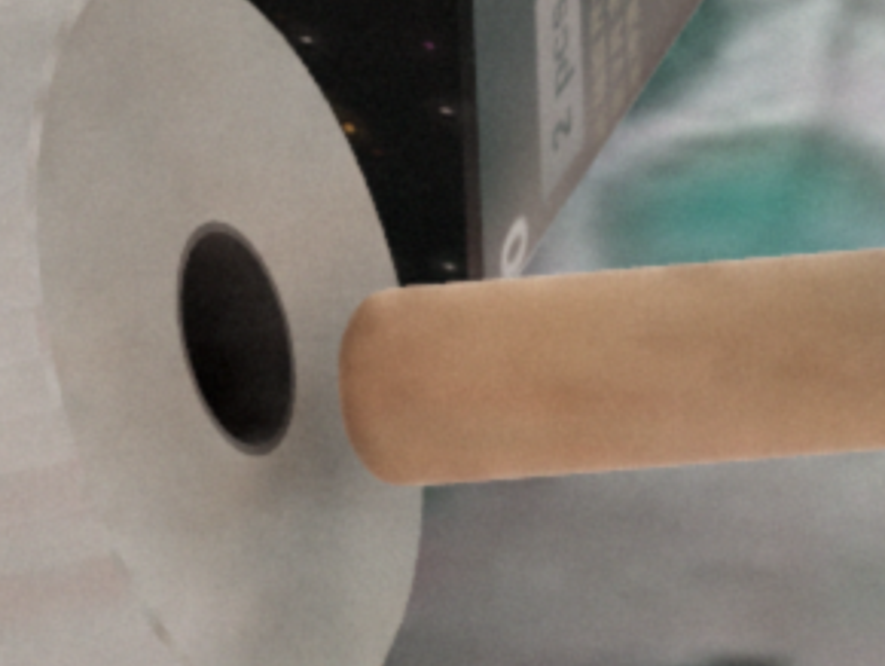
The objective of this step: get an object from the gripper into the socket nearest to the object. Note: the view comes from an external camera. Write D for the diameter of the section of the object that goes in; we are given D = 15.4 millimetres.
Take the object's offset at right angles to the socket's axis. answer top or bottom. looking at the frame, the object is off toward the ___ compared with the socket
bottom
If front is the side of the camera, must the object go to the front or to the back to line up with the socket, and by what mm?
To the front, 9 mm.
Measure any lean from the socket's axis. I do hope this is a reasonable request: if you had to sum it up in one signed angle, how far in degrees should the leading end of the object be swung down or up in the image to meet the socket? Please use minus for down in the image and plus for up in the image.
-8°
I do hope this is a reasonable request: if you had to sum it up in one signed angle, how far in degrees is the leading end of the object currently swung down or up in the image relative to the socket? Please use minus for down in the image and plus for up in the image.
+8°
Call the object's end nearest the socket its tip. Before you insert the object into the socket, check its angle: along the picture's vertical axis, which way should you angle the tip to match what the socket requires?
Down
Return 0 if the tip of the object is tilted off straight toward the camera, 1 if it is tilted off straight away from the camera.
0
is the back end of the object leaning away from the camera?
yes
